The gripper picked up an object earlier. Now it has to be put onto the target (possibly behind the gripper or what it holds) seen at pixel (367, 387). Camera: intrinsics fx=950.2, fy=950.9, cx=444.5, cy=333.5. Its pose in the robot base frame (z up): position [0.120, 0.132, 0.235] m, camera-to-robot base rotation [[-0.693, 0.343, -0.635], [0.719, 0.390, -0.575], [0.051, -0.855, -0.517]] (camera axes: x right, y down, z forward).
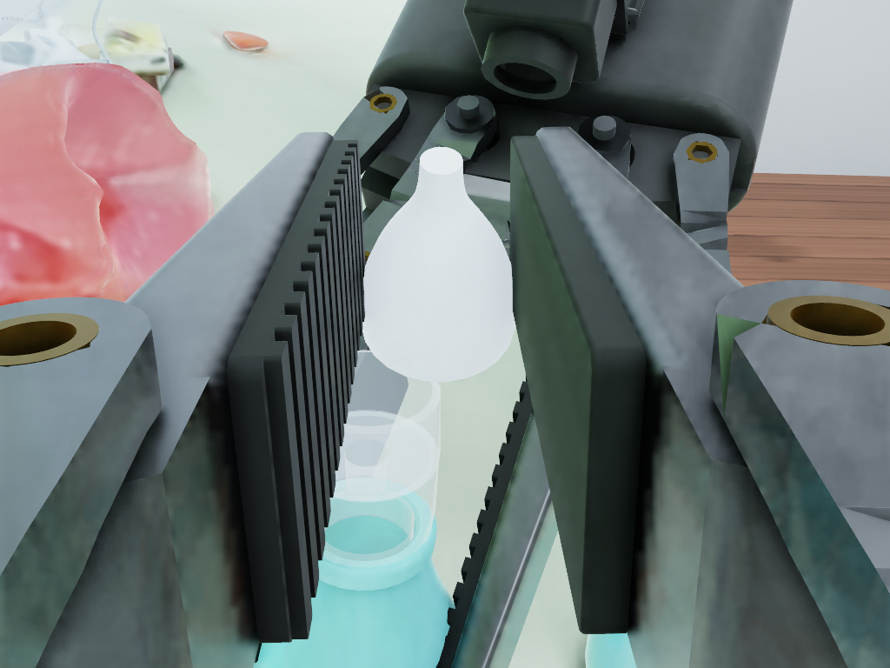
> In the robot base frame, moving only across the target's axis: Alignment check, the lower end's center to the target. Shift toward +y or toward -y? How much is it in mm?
5.3 mm -y

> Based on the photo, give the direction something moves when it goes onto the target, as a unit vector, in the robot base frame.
[0.00, 0.00, -1.00]

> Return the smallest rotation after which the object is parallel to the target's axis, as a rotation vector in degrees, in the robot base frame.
[12, -14, 0]

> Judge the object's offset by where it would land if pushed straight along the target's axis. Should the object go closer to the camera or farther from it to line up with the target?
Closer

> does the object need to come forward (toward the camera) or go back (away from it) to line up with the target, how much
forward, 1.3 mm

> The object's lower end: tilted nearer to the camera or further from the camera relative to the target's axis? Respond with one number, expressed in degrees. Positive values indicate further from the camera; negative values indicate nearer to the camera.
18

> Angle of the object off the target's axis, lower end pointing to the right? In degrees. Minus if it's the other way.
2

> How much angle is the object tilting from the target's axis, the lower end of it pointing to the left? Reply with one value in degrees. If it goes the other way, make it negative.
-2
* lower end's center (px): [438, 321]
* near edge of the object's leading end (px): [438, 383]
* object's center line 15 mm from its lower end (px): [440, 235]
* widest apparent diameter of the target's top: 147 px
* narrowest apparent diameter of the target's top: 83 px
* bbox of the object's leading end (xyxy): [360, 266, 515, 383]
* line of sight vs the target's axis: 56°
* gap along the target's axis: 9.5 mm
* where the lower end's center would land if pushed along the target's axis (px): [434, 383]
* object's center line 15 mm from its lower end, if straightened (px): [443, 213]
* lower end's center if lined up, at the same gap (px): [368, 324]
